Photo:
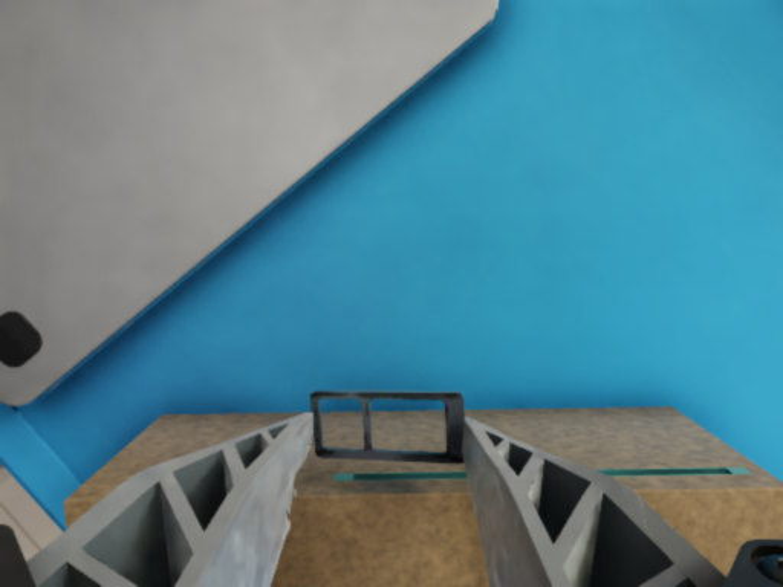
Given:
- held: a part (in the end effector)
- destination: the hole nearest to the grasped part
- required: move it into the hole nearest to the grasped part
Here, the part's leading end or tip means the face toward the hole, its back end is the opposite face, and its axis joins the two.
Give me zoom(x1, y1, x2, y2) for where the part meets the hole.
zoom(190, 217, 560, 587)
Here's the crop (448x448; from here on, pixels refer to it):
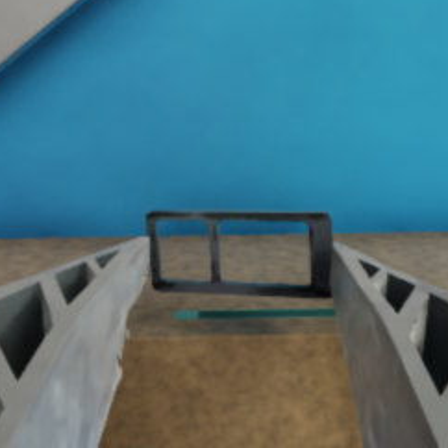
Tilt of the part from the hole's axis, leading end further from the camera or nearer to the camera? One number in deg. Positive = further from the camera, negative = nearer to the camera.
-1
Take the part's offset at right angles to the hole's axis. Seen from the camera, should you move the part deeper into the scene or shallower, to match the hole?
Deeper
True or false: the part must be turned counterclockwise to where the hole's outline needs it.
True
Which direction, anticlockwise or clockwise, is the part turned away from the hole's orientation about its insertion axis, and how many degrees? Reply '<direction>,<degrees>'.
clockwise,8
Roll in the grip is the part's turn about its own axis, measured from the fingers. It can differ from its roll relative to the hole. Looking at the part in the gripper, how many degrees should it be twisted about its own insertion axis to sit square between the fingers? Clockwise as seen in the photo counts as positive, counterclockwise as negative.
-7°
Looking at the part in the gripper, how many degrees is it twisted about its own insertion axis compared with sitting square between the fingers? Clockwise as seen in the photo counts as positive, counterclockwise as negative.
7°
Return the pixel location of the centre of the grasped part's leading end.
(242, 293)
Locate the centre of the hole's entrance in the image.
(288, 313)
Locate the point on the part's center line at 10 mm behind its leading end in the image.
(241, 235)
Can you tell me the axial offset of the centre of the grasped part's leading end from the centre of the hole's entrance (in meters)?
0.0065
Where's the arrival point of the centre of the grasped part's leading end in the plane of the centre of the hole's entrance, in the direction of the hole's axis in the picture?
(242, 330)
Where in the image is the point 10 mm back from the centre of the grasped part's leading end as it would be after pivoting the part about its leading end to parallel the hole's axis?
(241, 235)
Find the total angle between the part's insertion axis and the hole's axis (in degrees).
1
